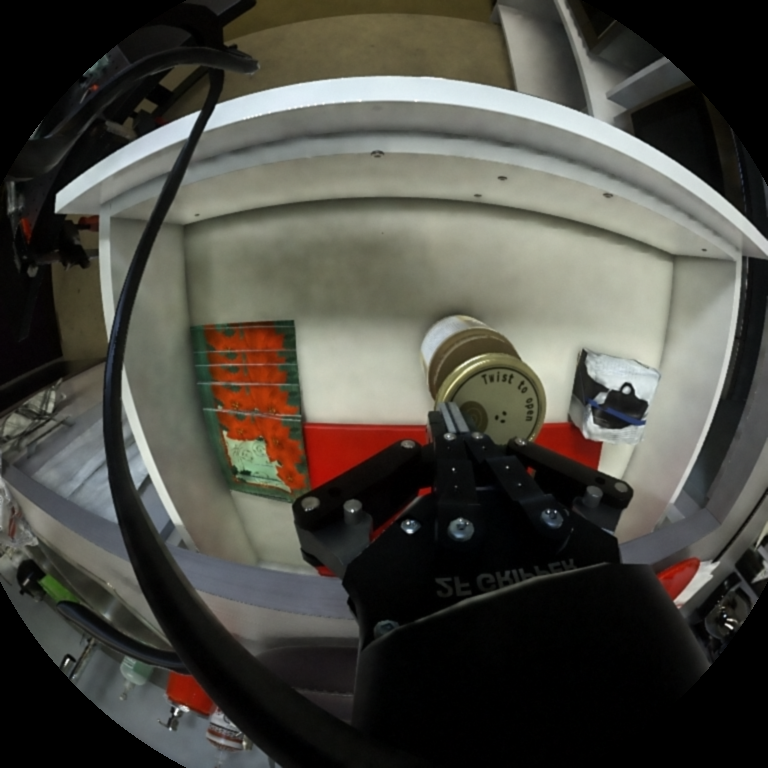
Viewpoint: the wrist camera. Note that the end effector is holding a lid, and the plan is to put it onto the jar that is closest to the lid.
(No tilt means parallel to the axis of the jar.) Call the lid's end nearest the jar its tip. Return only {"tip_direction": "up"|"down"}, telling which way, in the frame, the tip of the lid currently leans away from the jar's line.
{"tip_direction": "down"}
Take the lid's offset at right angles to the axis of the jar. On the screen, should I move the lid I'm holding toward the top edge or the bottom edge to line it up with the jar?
top
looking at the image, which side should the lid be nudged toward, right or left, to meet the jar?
right
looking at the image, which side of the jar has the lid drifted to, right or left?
left
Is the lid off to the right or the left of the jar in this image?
The left
